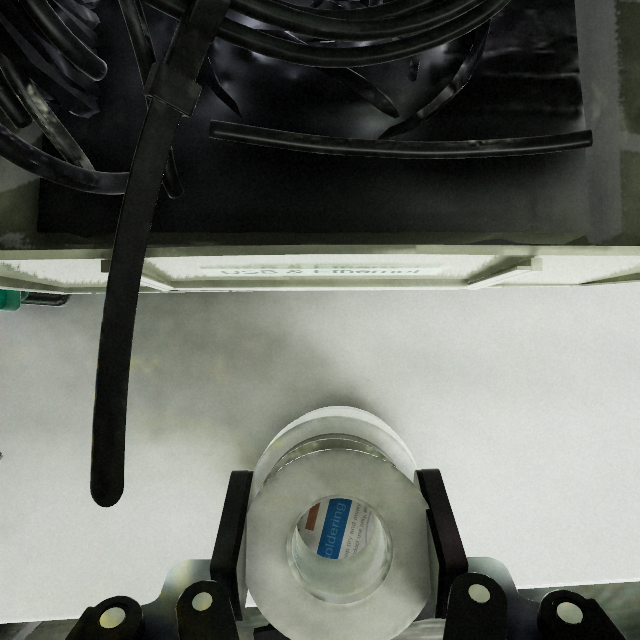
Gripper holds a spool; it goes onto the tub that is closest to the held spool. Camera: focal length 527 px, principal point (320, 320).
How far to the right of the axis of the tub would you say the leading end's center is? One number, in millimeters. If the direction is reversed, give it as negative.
-0.2

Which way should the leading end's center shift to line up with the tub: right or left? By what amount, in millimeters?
0.2 mm right

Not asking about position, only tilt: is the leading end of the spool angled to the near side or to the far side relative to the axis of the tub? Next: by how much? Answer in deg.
8° to the far side

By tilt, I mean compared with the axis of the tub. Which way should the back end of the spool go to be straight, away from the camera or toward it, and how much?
Away from the camera, 8 degrees.
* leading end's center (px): (335, 518)
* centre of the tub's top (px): (335, 510)
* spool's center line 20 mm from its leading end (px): (336, 531)
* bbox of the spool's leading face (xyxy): [255, 438, 415, 602]
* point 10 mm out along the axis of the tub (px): (336, 520)
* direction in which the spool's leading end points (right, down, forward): [0.01, 0.17, 0.98]
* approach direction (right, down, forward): [0.00, 0.04, 1.00]
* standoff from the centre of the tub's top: 7.7 mm
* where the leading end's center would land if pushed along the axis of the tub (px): (334, 510)
